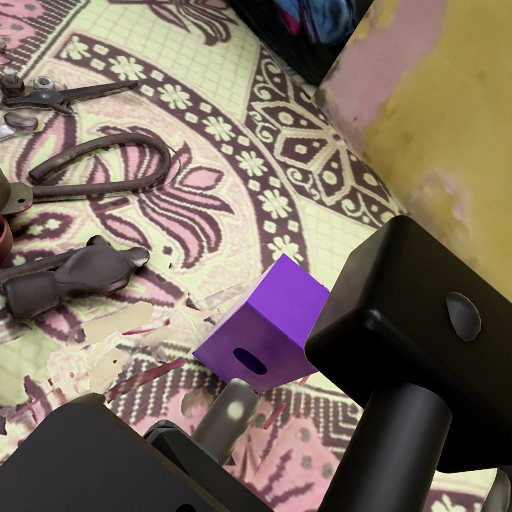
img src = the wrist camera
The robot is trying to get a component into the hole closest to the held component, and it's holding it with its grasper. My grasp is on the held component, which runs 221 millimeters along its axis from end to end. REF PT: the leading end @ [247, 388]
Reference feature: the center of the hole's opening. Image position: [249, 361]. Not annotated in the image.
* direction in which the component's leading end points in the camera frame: [0.53, -0.62, 0.58]
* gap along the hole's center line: 11.4 mm
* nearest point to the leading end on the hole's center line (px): [238, 379]
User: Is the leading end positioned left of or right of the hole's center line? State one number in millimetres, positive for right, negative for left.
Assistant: 6.4
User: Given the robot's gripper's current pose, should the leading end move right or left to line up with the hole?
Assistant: left
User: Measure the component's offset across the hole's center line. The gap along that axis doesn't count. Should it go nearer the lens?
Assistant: Yes
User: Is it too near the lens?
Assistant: No
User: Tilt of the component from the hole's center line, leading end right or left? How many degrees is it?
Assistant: 0°
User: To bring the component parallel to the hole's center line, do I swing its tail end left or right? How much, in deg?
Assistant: 0°
